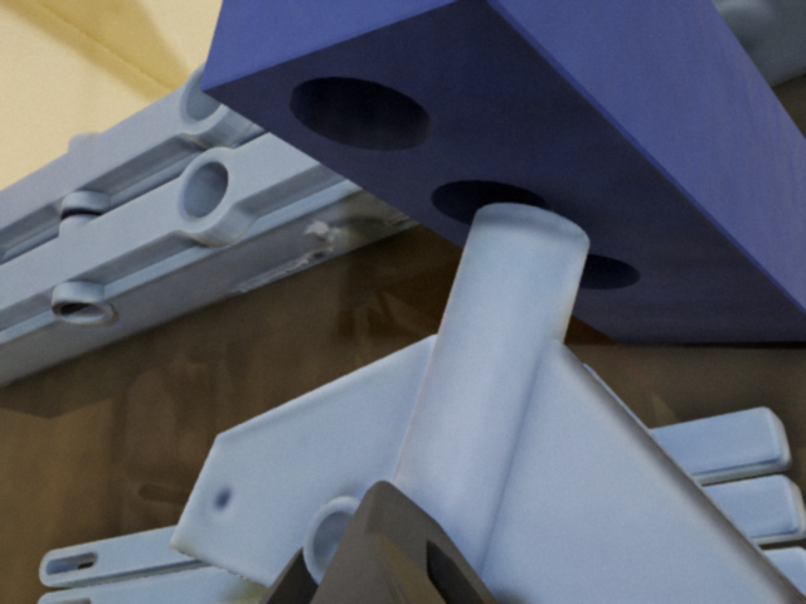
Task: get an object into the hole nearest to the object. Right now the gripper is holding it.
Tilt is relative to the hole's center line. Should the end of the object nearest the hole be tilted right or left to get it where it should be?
left

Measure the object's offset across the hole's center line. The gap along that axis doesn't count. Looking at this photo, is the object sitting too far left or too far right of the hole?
It's sitting too far right.

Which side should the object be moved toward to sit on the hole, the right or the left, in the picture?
left
